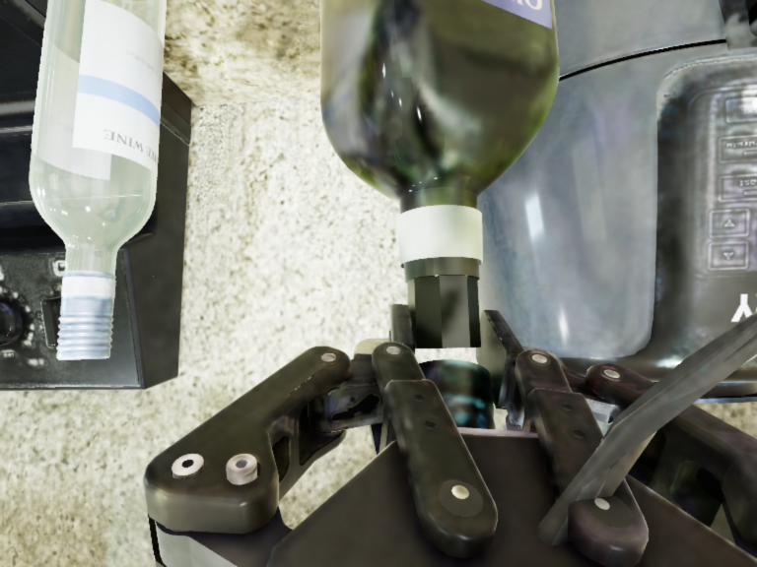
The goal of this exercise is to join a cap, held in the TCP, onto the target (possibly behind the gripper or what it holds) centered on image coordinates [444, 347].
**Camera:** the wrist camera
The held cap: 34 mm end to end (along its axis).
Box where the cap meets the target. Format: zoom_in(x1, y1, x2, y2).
zoom_in(390, 320, 530, 460)
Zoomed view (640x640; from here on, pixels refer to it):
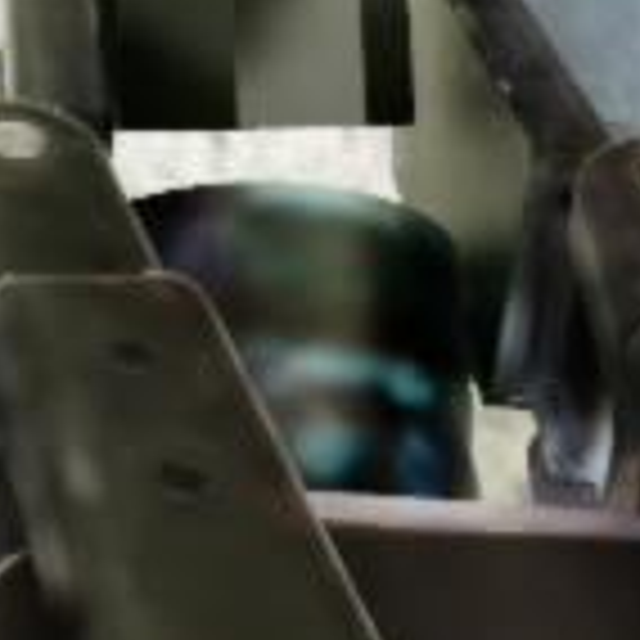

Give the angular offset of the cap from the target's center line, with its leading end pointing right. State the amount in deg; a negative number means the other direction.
0

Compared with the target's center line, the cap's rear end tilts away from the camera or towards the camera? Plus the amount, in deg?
27° towards

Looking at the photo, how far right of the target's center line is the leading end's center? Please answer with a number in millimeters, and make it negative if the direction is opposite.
0.3
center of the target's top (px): [247, 128]
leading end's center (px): [257, 263]
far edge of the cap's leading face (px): [260, 334]
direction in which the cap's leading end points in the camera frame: [0.05, -0.82, 0.57]
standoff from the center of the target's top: 10.6 mm
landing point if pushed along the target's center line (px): [251, 128]
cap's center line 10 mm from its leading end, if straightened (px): [263, 393]
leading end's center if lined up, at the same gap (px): [253, 263]
